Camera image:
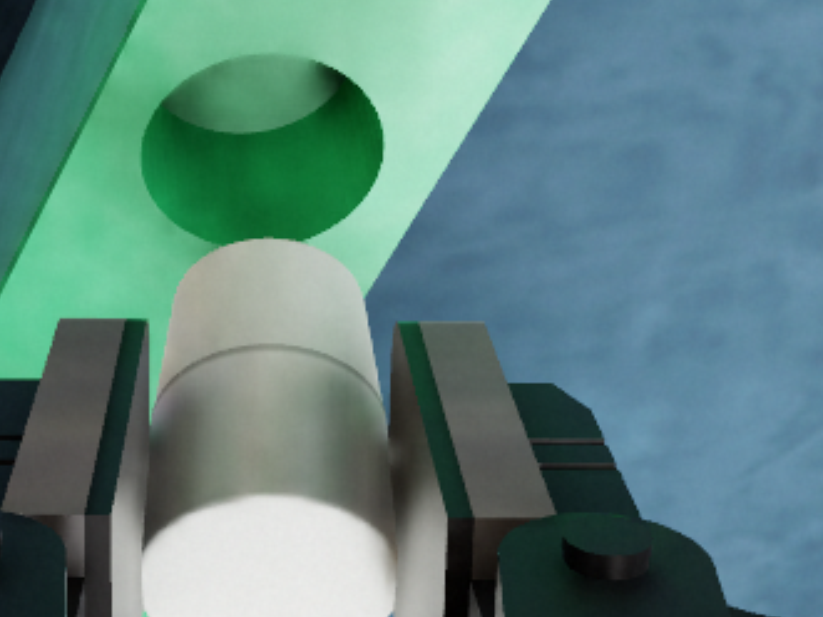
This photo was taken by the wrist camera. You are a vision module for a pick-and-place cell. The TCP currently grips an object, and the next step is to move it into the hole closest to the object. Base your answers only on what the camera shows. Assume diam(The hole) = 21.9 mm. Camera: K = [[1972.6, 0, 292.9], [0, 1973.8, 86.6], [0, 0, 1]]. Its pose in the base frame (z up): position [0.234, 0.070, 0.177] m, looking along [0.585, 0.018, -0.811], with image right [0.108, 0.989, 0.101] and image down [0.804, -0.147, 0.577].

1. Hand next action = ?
Swing the object's tail end 5.4 degrees to the right and 2.3 degrees nearer to the camera, pivoting on its leading end. Shift the object 1 mm to the right and 8 mm nearer to the camera. Then push it straight in.
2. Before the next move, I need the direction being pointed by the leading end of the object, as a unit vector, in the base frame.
[-0.04, 0.10, -0.99]
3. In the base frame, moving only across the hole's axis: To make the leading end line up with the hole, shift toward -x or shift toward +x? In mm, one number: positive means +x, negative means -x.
-8
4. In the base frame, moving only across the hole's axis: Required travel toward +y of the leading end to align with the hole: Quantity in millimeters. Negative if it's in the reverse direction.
1
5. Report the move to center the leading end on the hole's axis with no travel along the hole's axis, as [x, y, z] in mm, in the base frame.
[-7.9, 1.5, 0.0]
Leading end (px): (268, 305)
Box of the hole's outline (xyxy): [140, 53, 384, 248]
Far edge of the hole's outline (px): (275, 247)
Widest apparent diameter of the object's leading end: 192 px
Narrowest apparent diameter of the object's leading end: 137 px
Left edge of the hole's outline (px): (141, 171)
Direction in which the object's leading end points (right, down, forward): [-0.01, -0.62, 0.79]
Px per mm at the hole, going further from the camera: 8.8
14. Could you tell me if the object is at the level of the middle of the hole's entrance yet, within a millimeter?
No
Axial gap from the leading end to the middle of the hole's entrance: 11 mm
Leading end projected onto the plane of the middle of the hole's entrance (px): (257, 224)
